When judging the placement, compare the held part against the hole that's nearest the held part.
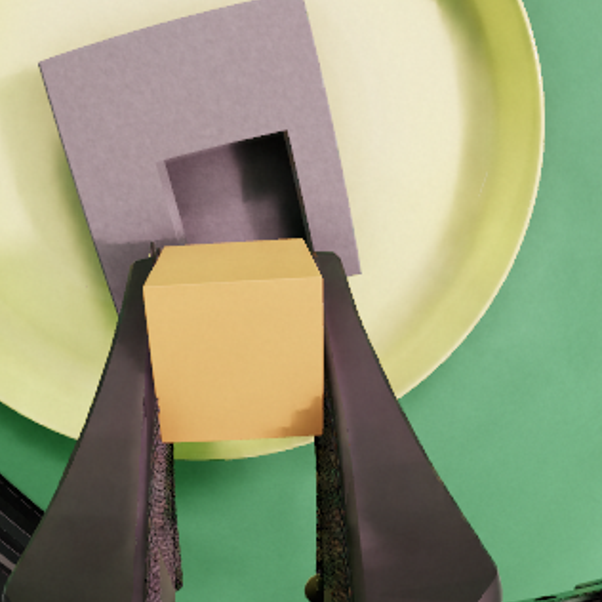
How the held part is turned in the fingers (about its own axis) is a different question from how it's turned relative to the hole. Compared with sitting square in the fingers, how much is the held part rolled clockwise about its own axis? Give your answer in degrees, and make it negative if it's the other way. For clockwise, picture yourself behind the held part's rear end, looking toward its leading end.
0
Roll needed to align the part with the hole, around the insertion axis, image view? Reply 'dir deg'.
ccw 10
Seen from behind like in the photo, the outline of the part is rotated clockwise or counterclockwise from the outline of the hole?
clockwise
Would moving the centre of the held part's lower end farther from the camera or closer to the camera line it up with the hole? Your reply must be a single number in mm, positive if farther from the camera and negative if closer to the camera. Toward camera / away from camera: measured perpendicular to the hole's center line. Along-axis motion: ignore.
-18.7
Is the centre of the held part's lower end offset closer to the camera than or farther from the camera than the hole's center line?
farther
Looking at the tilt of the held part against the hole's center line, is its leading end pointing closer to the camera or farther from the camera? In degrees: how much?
farther, 4°
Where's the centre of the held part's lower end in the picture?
(237, 309)
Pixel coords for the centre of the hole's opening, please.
(237, 210)
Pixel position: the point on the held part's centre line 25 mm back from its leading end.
(237, 355)
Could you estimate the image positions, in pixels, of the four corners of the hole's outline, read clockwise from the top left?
(155, 162), (287, 129), (315, 257), (190, 286)
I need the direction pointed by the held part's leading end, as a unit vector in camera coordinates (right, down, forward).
[0.04, -0.32, 0.95]
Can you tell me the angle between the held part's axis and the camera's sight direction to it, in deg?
19°
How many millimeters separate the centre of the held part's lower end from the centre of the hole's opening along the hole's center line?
Hard to tell from nearly end-on: roughly 11 to 26 mm. A side view would settle it.
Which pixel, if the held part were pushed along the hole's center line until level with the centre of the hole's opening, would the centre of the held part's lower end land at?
(236, 285)
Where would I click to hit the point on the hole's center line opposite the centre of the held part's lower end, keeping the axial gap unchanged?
(238, 226)
